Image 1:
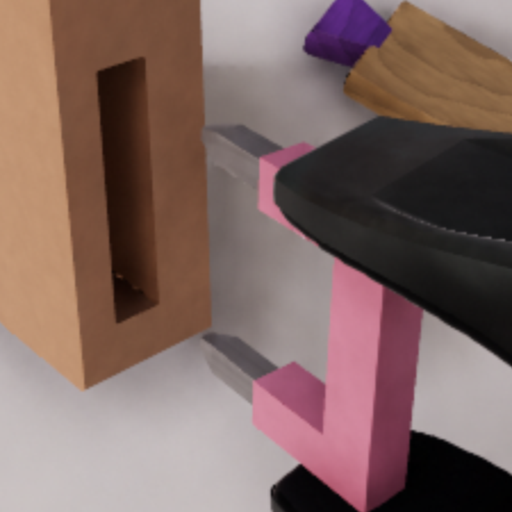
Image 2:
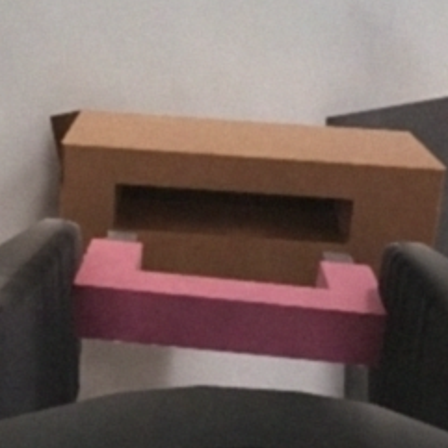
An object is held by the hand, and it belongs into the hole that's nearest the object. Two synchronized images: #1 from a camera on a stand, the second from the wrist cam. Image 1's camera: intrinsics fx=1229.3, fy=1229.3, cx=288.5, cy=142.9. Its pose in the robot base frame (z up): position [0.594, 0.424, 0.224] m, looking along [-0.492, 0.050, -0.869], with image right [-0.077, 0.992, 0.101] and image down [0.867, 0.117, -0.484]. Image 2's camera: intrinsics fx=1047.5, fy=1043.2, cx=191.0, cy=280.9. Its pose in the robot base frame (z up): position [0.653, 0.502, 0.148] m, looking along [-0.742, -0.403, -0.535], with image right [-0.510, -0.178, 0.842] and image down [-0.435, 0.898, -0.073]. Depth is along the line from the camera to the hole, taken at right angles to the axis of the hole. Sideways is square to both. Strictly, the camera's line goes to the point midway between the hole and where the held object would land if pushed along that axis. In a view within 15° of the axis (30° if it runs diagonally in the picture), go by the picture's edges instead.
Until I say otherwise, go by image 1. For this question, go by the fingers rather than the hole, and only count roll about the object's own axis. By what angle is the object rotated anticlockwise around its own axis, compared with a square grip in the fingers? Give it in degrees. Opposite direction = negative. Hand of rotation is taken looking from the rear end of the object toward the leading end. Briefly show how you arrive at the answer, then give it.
Across its leading end, its midline runs from (205, 347) to (206, 122)
Square in the fingers, that would run from (209, 345) to (201, 123)
So it's rolled about 3° clockwise
Answer: -3

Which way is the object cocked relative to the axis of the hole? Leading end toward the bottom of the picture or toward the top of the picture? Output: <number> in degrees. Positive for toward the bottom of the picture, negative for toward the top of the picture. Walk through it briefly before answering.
Leading end at (206, 240)
30 mm back along its center line: (343, 334)
If it were straight, that would be at (347, 328)
The difference has a component of 7.5 px toward the bottom of the picture
At about 7.6 px/mm, that's 7.5 / 7.6 = 1.0 mm
Its rear end leans asin(1.0 / 30) = 2° that way, so its leading end points toward the top of the picture
Answer: -2

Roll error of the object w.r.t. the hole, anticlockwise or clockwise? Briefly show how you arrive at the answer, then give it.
Across its leading end, its midline runs from (205, 347) to (206, 122)
Matched to the hole, that would run from (208, 346) to (203, 123)
So it's rolled about 2° clockwise
Answer: clockwise

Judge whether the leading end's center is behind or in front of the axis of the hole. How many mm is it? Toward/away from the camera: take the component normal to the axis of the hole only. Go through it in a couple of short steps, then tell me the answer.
Image 1: leading end at (206, 240), hole at (129, 195)
Image 2: leading end at (227, 248), hole at (232, 214)
Let g be the gap along the axis, d the offset away from image 1's camera, and s the offset downward in image 1
s ≈ -0.3 mm
In image 1 it looks 13.1 mm out along the axis: 0.69 g + 0.73 d = 13.1
In image 2 it looks -1.7 mm across the axis (right is positive): -0.84 d - 0.55 s = -1.7
Solving: g = 16.6 mm, d = 2.2 mm
Answer: 2.2 mm behind
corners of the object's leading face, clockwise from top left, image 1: (198, 124), (215, 119), (213, 344), (197, 351)
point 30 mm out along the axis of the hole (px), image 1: (255, 273)
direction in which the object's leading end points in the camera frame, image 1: [-0.65, -0.36, 0.67]
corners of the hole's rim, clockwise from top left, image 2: (115, 183), (354, 199), (348, 244), (112, 228)
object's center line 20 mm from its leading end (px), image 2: (228, 282)
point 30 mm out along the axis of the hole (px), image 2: (239, 262)
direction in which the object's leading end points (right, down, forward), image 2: [0.02, -0.30, 0.95]
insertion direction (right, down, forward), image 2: [0.00, -0.32, 0.95]
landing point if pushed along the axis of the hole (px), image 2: (224, 222)
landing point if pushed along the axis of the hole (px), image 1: (139, 199)
